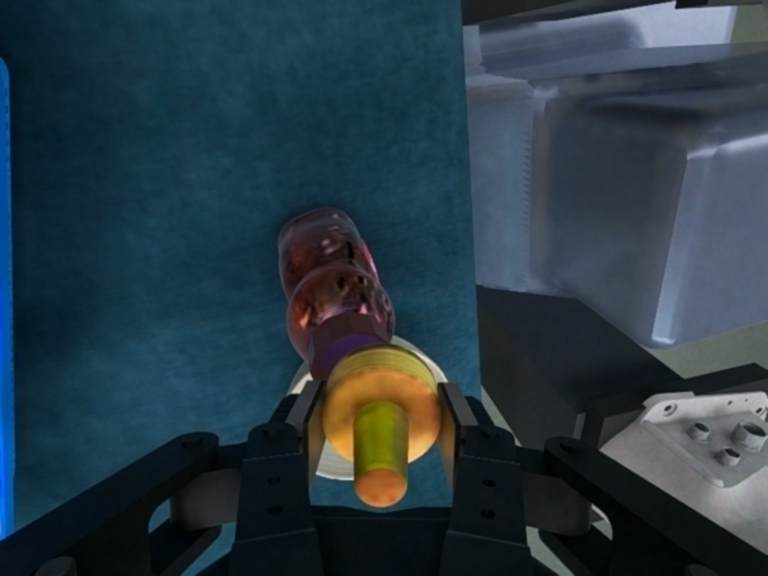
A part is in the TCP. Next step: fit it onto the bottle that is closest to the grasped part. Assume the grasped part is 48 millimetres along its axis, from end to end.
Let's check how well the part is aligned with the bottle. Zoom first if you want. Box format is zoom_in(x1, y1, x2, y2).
zoom_in(270, 220, 570, 520)
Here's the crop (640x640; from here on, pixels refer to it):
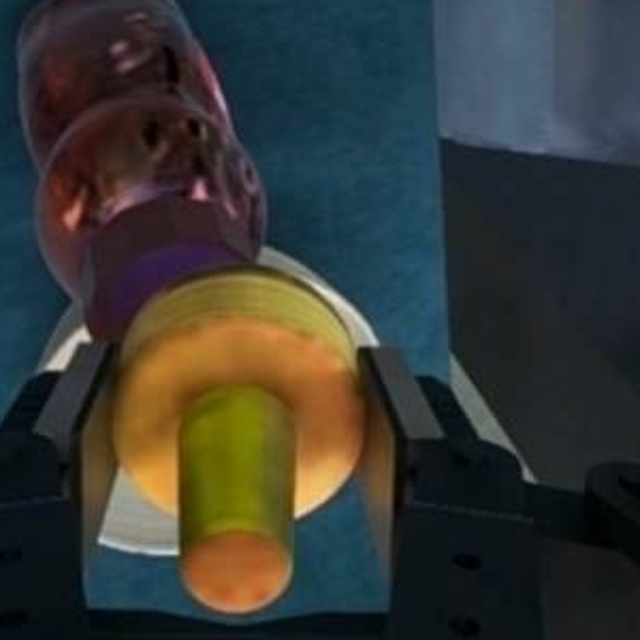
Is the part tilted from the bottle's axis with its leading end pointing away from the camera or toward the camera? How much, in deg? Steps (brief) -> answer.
Leading end at (238, 362)
30 mm back along its center line: (236, 478)
If it were straight, that would be at (283, 494)
The difference has a component of 25.3 px toward the camera
At about 4.68 px/mm, that's 25.3 / 4.68 = 5.4 mm
Its rear end leans asin(5.4 / 30) = 10° that way, so its leading end points away from the camera
Answer: away, 10°
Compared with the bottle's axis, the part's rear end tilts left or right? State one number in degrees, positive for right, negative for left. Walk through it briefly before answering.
Leading end at (238, 362)
30 mm back along its center line: (236, 478)
If it were straight, that would be at (283, 494)
The difference has a component of 39.7 px left
At about 6.82 px/mm, that's 39.7 / 6.82 = 5.8 mm
Its rear end leans asin(5.8 / 30) = 11° that way, so its leading end points right
Answer: -11
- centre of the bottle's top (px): (179, 315)
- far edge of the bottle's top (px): (200, 380)
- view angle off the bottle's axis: 39°
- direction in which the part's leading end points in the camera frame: [0.00, -0.34, 0.94]
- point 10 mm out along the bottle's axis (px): (188, 348)
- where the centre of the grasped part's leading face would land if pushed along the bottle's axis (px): (220, 309)
